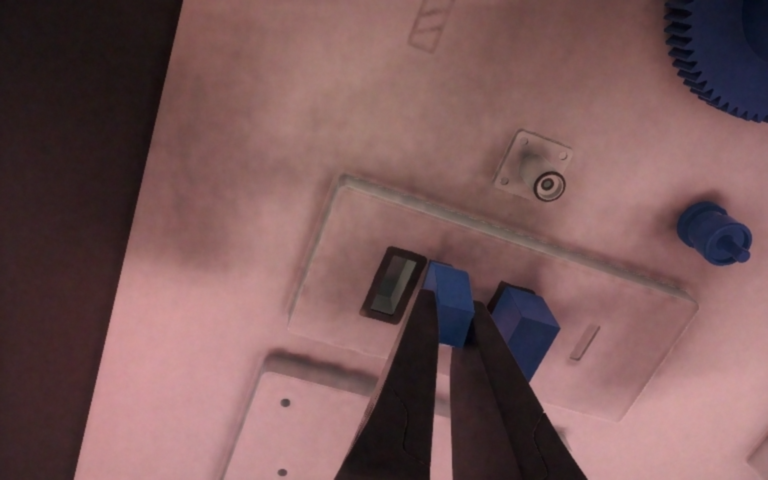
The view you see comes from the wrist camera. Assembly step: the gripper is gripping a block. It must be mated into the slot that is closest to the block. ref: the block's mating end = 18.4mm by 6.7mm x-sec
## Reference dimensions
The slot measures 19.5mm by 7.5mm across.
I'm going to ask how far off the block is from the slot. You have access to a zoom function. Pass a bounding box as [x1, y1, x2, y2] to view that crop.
[340, 220, 510, 390]
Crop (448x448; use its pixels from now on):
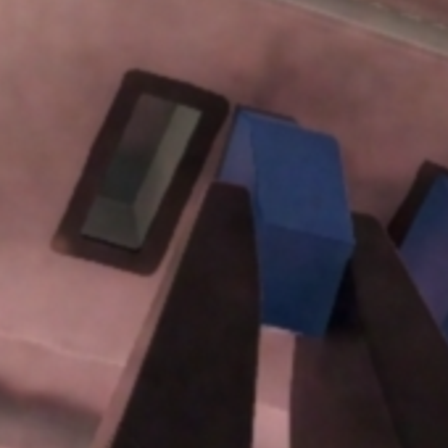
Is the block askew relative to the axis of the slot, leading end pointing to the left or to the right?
Left
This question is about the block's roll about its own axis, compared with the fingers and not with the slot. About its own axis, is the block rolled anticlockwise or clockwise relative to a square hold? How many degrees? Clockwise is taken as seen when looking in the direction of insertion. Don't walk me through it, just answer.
Clockwise, 1 degree
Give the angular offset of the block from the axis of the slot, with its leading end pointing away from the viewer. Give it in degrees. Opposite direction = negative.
+11
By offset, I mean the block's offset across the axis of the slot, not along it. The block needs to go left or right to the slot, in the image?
Left
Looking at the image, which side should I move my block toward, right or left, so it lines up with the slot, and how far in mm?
Left, 10.5 mm
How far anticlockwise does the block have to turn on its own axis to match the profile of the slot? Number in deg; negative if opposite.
-5
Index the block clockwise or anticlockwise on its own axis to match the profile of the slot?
Clockwise
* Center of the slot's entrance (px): (140, 175)
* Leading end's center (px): (241, 190)
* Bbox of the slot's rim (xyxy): [77, 91, 205, 255]
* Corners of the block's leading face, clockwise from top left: (236, 103), (294, 117), (245, 274), (188, 261)
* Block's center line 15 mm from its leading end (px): (269, 239)
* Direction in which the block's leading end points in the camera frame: [-0.11, -0.24, 0.96]
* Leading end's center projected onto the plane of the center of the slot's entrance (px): (236, 170)
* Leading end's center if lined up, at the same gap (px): (143, 195)
